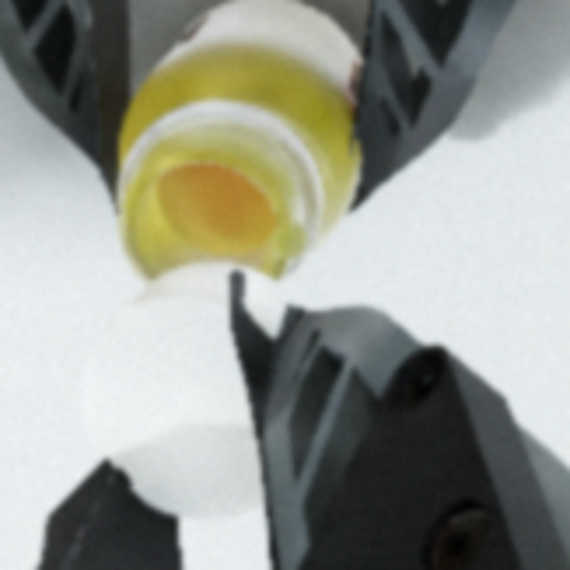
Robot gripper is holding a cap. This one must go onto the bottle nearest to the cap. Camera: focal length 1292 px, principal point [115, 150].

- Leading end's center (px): [220, 369]
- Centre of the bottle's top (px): [210, 235]
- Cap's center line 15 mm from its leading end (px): [193, 406]
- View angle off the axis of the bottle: 23°
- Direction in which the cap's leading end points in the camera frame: [0.31, -0.16, 0.94]
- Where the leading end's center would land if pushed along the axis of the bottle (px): [231, 337]
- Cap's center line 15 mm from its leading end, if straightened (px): [204, 421]
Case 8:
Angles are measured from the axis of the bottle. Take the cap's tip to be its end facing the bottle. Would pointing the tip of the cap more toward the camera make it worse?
No
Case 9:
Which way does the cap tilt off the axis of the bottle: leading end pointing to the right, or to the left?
Right
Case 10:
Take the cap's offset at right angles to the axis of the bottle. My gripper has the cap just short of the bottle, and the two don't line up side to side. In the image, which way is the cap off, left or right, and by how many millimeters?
Right, 8.1 mm
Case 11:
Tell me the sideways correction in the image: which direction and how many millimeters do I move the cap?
Left, 8.1 mm
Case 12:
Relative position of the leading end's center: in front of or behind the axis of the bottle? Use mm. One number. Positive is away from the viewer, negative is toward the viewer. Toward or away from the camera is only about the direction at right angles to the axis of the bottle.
14.2
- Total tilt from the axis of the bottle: 9°
